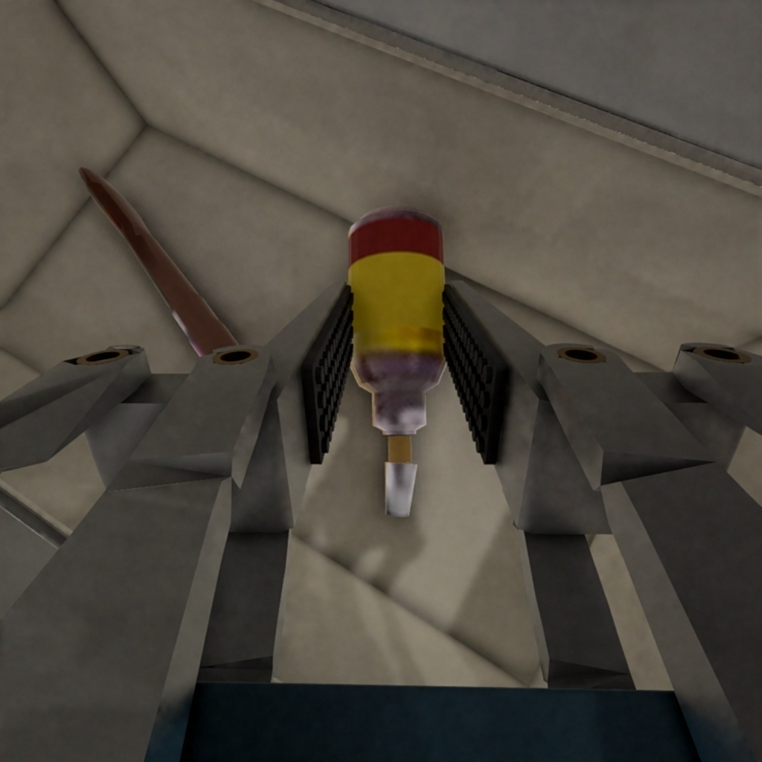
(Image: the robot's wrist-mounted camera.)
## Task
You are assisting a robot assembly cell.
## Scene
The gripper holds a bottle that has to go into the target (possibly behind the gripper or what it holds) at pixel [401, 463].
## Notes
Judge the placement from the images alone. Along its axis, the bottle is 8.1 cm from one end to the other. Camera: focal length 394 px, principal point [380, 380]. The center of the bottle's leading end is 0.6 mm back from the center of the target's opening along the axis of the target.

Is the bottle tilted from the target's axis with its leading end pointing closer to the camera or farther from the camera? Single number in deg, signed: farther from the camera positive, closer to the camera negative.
3.7
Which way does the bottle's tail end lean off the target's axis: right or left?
left
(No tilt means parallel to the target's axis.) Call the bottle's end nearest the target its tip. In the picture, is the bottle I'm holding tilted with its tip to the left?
No
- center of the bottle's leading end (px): [400, 461]
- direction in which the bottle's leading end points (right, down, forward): [0.02, 0.99, -0.12]
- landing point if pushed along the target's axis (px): [399, 463]
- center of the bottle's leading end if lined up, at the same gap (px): [401, 461]
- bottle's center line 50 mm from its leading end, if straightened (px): [411, 315]
